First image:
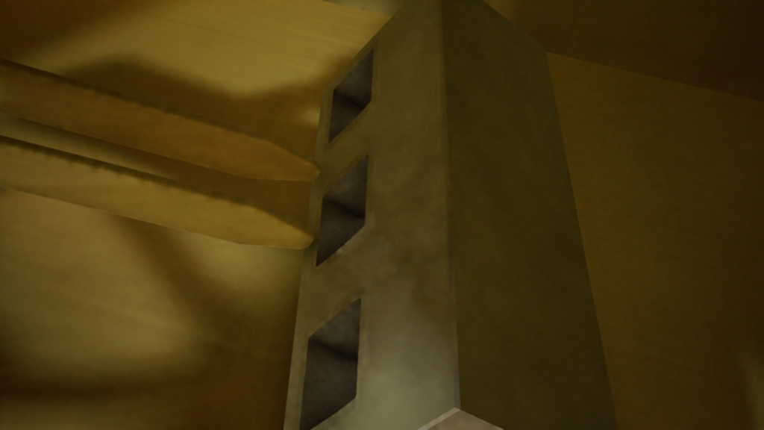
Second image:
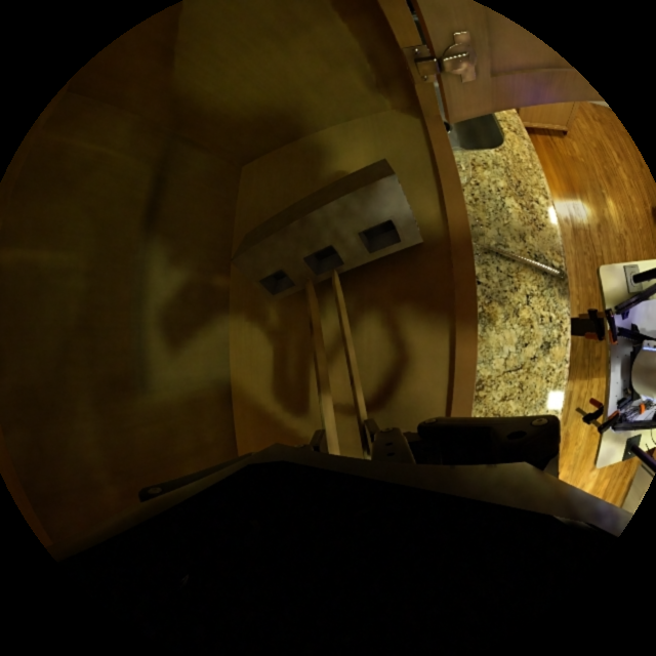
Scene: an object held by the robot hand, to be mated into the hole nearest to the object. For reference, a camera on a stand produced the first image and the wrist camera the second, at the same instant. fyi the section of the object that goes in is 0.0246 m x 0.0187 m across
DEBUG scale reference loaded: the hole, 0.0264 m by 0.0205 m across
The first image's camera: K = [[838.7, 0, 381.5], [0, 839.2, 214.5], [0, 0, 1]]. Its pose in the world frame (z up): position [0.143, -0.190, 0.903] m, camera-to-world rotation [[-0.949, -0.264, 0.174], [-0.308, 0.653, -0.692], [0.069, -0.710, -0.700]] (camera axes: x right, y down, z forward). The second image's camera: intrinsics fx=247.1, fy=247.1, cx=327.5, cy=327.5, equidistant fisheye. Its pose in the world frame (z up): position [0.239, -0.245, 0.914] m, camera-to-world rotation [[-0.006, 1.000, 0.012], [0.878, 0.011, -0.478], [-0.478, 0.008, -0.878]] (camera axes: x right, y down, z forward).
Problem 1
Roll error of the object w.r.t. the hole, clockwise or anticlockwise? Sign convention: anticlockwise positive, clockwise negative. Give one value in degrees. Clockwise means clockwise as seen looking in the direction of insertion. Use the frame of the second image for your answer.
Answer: -9
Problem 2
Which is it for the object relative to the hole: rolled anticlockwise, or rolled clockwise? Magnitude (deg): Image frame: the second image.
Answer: 9° clockwise
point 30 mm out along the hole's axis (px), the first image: (241, 154)
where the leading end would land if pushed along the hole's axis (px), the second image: (321, 273)
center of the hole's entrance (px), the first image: (342, 209)
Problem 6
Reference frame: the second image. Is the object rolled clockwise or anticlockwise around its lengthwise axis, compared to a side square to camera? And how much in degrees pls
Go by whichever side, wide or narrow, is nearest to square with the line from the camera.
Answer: 16° anticlockwise
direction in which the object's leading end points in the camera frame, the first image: [0.91, 0.24, 0.33]
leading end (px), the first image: (314, 205)
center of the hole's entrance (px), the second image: (323, 261)
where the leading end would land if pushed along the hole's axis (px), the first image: (321, 209)
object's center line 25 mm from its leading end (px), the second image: (326, 301)
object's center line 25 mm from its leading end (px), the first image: (223, 181)
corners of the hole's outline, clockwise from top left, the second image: (302, 258), (331, 244), (345, 263), (316, 276)
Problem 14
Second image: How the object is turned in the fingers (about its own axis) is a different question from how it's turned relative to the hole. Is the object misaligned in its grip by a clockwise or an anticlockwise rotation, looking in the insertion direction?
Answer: Anticlockwise
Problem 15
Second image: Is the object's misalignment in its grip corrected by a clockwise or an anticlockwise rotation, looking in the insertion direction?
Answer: Clockwise
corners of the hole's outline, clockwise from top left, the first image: (322, 195), (368, 152), (364, 226), (315, 269)
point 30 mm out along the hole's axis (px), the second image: (321, 287)
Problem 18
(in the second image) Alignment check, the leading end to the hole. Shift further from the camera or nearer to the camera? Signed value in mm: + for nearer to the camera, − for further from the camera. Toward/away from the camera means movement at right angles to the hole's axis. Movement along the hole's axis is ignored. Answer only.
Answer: 13.1
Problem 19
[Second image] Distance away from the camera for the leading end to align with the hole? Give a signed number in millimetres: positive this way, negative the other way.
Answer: -13.1
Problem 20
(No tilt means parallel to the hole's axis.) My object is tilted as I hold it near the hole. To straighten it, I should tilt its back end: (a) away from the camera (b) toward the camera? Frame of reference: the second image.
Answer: b
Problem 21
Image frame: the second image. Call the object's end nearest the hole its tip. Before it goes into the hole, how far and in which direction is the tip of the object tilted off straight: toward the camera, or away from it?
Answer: 9° toward the camera
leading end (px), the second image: (321, 275)
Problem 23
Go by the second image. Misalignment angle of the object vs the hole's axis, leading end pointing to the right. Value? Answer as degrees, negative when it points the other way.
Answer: -12
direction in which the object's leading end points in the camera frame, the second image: [-0.14, -0.88, 0.45]
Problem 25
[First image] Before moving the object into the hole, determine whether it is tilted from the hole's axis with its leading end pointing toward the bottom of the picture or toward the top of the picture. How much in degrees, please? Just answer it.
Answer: 13° up
